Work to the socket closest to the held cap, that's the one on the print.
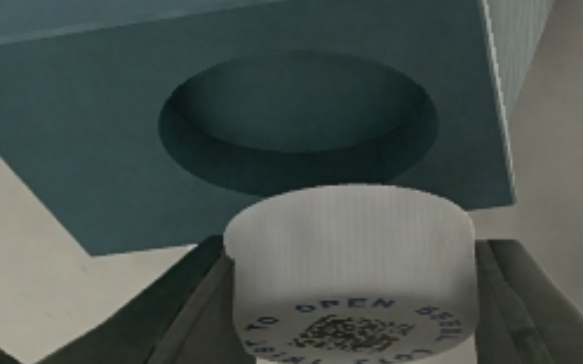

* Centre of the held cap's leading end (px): (348, 236)
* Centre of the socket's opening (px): (299, 132)
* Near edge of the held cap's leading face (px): (349, 183)
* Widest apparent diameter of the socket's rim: 280 px
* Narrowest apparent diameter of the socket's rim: 148 px
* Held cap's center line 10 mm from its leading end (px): (351, 315)
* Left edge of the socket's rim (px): (159, 135)
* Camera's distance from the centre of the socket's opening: 14.7 cm
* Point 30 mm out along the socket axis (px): (302, 360)
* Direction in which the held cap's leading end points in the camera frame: [-0.03, -0.90, 0.44]
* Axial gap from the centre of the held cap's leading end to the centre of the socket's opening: 13.1 mm
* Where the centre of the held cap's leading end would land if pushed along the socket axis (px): (345, 144)

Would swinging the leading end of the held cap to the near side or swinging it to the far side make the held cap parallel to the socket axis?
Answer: Far side

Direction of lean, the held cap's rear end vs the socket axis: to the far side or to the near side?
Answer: Far side

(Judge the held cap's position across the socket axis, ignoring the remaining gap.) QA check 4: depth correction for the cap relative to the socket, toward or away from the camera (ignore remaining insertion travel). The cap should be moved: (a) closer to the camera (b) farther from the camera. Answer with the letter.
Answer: a
